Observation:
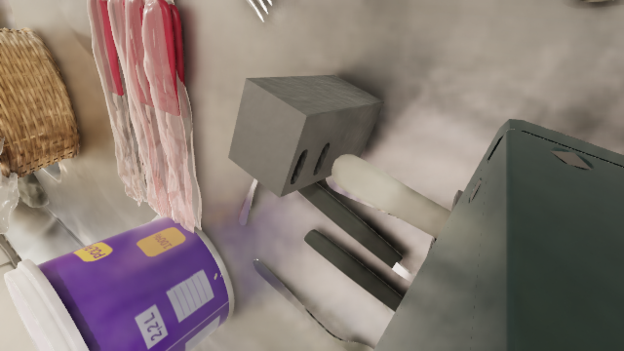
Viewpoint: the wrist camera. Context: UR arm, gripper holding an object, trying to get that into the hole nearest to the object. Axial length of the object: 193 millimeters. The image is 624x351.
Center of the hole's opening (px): [321, 159]
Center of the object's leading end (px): [333, 164]
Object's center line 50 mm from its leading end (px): [423, 214]
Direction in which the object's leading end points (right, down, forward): [-0.79, -0.47, 0.40]
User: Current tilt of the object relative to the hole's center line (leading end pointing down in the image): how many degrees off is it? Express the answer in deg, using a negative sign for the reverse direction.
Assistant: 4
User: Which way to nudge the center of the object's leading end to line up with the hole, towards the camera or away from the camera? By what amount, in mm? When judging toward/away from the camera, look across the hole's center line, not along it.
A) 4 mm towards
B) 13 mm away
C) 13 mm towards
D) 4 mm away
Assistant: D
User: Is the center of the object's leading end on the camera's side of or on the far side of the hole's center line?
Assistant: Camera's side
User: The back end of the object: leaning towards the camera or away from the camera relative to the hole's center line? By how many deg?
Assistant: Away, 1 degree
